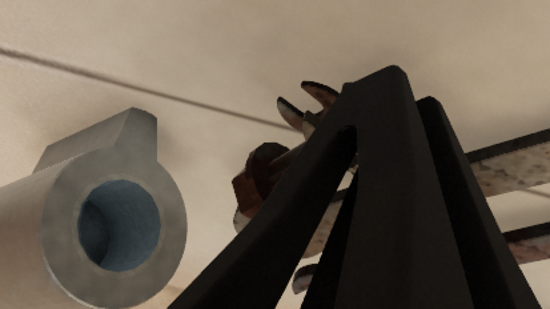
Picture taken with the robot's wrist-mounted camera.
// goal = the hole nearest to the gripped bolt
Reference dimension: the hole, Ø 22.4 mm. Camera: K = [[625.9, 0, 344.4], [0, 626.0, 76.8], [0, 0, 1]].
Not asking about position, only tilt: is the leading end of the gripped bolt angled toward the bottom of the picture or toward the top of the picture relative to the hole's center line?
Down
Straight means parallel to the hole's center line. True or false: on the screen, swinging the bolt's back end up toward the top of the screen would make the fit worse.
True
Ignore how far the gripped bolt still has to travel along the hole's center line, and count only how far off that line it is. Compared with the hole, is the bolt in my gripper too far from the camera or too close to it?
It's too far from the camera.
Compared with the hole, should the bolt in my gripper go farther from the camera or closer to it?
It should go closer to the camera.
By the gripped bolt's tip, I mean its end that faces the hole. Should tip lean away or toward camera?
away
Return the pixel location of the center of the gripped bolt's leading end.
(256, 196)
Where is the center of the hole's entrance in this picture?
(121, 224)
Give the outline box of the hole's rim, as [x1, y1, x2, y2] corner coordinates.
[76, 179, 161, 272]
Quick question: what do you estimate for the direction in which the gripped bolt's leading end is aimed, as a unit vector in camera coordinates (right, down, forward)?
[-0.73, 0.48, 0.48]
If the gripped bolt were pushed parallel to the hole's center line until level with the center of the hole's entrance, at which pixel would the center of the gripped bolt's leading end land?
(162, 220)
